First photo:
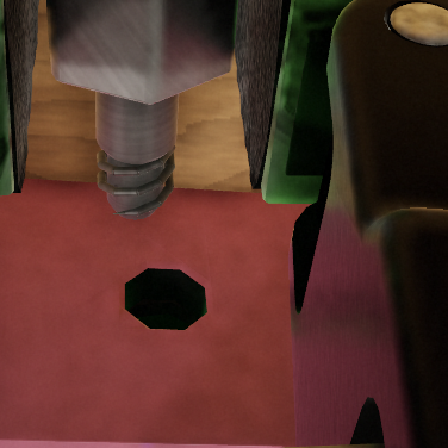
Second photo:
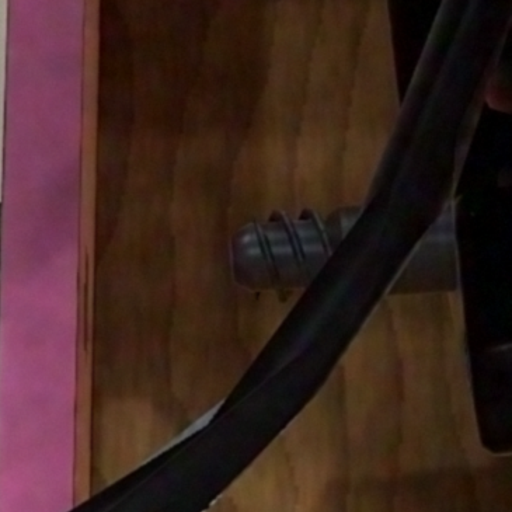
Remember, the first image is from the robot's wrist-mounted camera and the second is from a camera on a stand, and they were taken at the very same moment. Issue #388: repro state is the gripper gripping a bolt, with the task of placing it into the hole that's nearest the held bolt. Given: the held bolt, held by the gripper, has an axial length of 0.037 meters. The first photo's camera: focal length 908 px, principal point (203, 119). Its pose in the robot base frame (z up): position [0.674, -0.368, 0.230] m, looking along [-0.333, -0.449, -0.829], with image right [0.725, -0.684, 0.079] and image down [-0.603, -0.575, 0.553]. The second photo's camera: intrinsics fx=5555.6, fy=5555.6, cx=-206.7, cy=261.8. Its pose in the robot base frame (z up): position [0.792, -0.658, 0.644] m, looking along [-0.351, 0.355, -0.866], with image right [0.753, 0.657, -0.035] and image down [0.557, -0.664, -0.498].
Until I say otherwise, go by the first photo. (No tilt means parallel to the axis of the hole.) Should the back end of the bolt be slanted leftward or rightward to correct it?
It should be slanted rightward.
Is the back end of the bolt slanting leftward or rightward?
It slants leftward.
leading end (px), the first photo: (134, 207)
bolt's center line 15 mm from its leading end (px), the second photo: (374, 250)
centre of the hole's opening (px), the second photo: (86, 305)
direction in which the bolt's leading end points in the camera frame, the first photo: [-0.06, 0.82, 0.57]
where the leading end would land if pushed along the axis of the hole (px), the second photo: (87, 258)
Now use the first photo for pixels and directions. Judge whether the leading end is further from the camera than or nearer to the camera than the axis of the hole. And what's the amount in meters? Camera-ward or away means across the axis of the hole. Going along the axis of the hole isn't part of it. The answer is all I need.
0.0004 m nearer
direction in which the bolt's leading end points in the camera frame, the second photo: [-1.00, 0.06, 0.03]
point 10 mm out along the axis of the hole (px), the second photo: (182, 305)
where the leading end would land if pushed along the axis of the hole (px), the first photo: (124, 290)
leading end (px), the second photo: (231, 259)
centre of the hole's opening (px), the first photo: (166, 294)
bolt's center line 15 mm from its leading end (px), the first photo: (137, 112)
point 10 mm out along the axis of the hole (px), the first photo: (175, 241)
